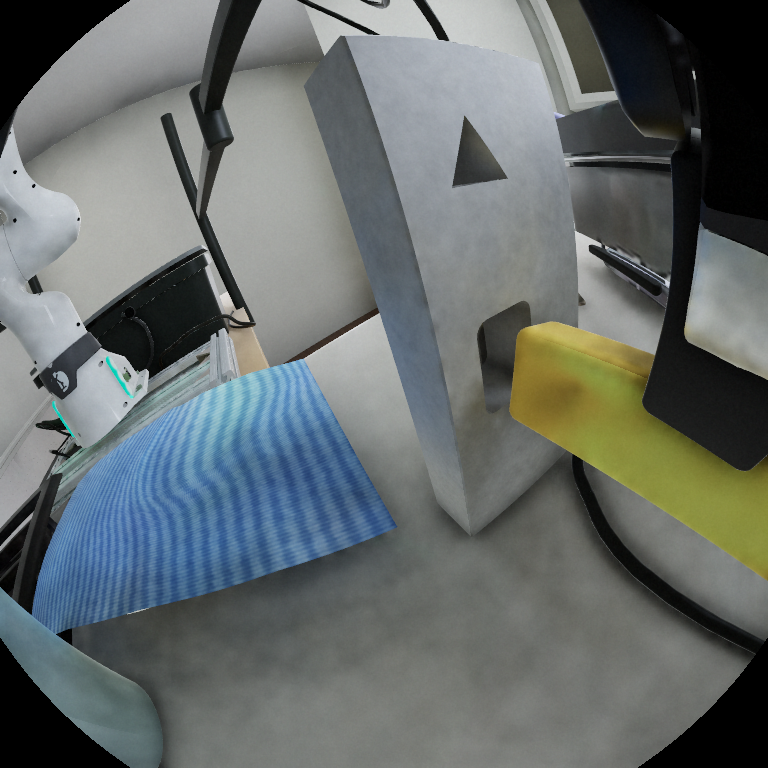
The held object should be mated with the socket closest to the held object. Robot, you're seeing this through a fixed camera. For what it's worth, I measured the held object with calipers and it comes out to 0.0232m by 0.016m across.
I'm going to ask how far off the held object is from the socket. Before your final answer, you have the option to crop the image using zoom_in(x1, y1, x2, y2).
zoom_in(330, 230, 760, 660)
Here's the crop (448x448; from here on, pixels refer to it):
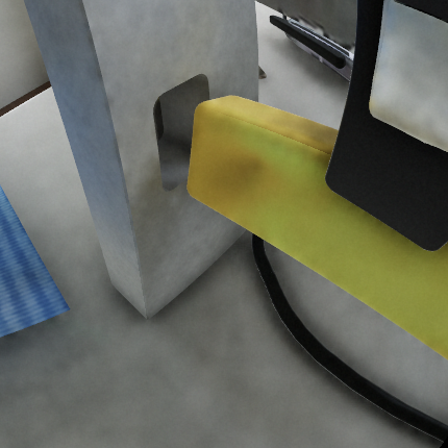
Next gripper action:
Roll the held object 14 deg anticlockwise, as seen from its tail end. Then push it straight in.
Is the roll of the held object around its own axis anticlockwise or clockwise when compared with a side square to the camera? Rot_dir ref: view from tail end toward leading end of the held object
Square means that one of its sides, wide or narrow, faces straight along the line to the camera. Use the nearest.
anticlockwise
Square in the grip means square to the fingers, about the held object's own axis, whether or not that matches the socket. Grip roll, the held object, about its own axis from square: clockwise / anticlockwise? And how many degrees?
clockwise, 32 deg
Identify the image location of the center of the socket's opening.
(186, 134)
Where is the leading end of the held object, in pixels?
(206, 142)
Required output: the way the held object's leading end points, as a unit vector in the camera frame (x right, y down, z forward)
[-0.48, -0.35, 0.80]
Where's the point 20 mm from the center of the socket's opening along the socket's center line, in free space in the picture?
(255, 164)
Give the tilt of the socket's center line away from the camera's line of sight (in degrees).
55 deg
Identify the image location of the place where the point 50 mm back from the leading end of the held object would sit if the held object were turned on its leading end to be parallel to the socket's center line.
(407, 244)
